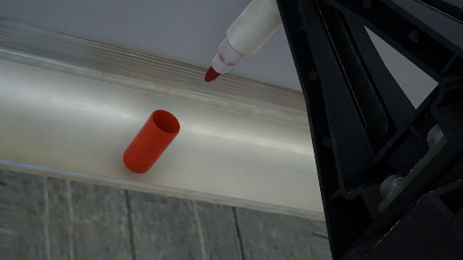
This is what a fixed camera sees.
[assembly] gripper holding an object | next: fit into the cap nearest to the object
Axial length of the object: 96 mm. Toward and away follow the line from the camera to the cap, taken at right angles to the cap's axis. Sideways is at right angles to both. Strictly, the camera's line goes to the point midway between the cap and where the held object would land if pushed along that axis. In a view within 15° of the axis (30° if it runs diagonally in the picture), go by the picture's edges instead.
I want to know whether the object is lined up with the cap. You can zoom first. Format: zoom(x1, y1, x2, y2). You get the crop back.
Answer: zoom(140, 10, 300, 170)
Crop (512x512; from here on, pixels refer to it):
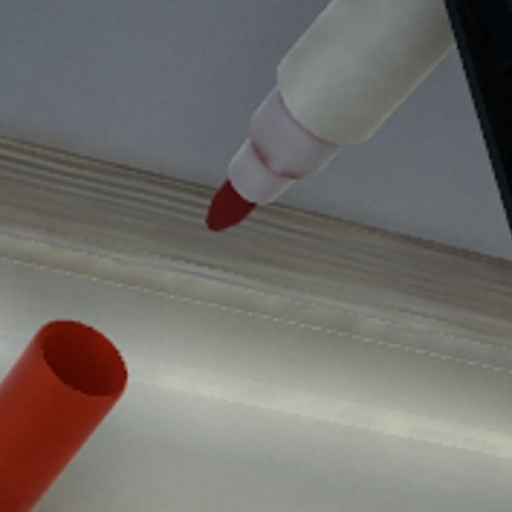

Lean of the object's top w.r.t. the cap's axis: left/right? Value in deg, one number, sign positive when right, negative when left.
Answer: 3

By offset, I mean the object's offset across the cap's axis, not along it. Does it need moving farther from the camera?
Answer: No.
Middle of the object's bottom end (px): (211, 226)
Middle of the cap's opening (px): (82, 359)
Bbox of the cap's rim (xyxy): [43, 323, 121, 395]
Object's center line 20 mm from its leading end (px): (322, 101)
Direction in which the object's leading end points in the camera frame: [-0.53, 0.55, 0.64]
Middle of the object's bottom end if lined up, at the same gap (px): (183, 230)
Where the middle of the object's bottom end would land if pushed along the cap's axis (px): (110, 355)
